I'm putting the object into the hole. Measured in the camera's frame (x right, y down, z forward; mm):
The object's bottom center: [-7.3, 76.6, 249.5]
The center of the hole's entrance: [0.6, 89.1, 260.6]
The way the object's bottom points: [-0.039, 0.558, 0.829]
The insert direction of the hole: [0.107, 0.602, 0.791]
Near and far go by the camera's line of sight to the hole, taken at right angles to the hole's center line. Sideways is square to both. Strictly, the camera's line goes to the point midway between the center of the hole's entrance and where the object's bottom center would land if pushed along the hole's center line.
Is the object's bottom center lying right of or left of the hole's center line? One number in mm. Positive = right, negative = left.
-4.7
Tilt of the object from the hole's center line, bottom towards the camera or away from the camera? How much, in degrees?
6° away
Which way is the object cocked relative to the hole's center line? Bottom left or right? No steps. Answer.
left
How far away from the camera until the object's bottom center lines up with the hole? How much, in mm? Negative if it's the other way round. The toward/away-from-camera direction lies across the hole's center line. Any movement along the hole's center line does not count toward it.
-5.0
